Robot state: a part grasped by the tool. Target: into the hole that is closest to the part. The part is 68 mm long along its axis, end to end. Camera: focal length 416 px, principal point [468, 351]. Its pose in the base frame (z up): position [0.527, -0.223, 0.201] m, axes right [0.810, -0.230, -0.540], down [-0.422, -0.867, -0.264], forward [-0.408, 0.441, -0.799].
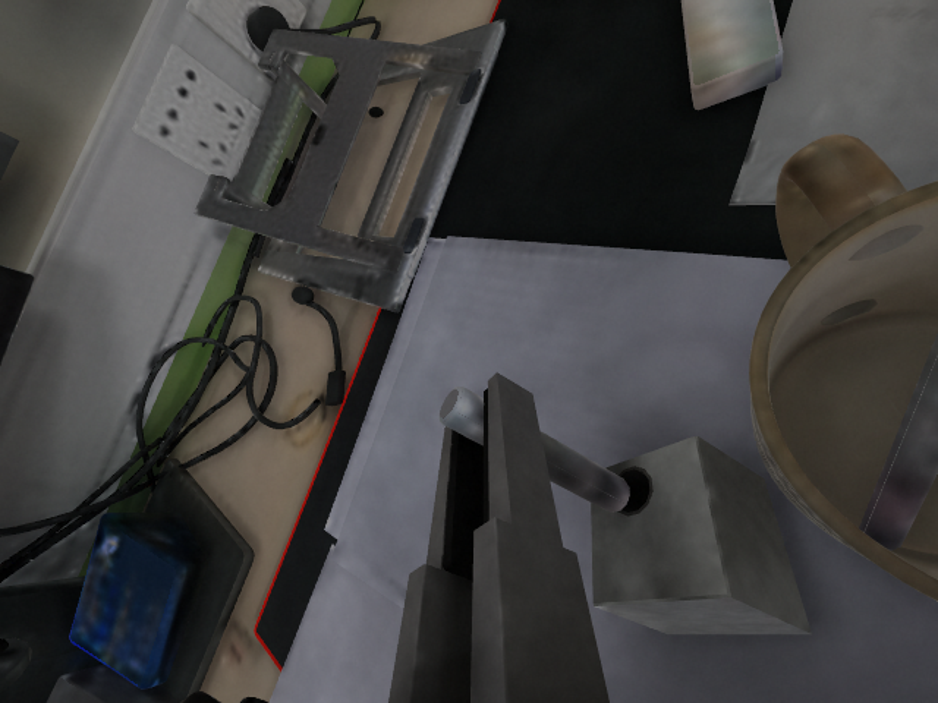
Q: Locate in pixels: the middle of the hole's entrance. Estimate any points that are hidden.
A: [631, 490]
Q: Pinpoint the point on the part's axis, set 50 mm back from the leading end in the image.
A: [498, 430]
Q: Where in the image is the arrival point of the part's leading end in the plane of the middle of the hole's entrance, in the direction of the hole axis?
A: [627, 501]
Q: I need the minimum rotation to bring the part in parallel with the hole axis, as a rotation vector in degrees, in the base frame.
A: [1, -1, 1]
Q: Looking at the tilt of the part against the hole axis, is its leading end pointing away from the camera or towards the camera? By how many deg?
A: 0 degrees
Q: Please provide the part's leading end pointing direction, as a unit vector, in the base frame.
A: [0.30, -0.46, -0.83]
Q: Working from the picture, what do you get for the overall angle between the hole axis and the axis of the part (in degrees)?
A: 1 degree
